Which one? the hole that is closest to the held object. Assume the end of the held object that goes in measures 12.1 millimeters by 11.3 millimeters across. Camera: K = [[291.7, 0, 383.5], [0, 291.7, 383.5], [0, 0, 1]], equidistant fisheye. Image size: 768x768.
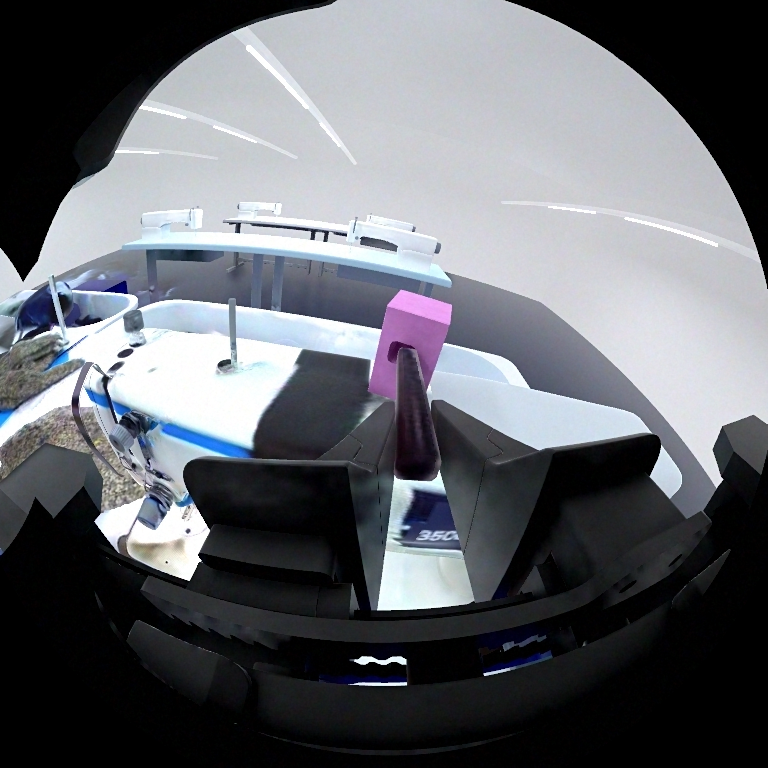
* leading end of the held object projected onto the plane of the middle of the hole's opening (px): [407, 353]
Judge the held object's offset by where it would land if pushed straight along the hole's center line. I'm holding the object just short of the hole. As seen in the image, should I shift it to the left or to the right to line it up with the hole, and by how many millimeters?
To the left, 3.2 mm
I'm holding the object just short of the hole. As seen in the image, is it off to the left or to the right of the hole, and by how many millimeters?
To the right, 3.2 mm
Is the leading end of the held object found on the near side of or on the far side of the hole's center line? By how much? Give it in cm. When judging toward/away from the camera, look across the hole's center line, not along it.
near side, 0.22 cm
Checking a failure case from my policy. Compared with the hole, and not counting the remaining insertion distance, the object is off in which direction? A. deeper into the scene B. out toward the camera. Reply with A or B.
B
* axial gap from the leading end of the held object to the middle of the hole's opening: 0.29 cm
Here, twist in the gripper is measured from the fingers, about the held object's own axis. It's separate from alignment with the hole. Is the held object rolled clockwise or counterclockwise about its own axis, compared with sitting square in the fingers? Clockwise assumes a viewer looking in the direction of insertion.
clockwise
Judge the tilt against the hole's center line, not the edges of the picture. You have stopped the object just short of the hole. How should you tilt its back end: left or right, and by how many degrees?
Left, 11°
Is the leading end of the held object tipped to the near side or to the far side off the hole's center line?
far side
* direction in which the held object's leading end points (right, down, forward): [0.03, -0.51, 0.86]
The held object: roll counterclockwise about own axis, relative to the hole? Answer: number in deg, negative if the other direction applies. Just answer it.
7
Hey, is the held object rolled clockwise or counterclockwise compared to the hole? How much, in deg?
counterclockwise, 7 degrees
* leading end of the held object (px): [406, 355]
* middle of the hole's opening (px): [401, 354]
